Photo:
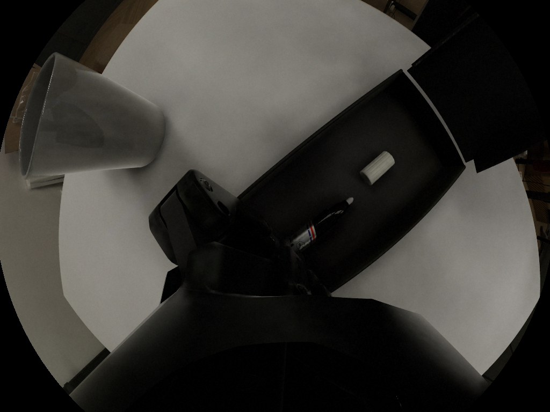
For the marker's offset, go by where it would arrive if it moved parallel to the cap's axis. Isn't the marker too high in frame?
No
